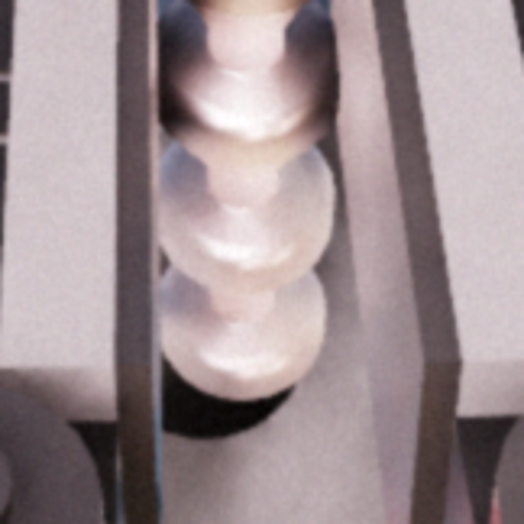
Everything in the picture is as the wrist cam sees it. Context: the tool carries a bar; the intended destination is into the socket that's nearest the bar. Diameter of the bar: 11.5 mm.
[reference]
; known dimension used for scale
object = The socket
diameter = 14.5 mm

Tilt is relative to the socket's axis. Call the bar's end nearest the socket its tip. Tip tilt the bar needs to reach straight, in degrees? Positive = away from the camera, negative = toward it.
+8°

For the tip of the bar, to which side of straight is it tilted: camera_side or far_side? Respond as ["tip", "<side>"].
["tip", "camera_side"]

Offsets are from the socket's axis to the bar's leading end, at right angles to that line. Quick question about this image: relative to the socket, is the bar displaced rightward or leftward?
It's displaced rightward.

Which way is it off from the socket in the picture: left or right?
Right

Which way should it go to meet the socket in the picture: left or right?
Left

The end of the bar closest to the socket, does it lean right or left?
It leans left.

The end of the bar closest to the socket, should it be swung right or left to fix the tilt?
It should be swung right.

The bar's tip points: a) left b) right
a
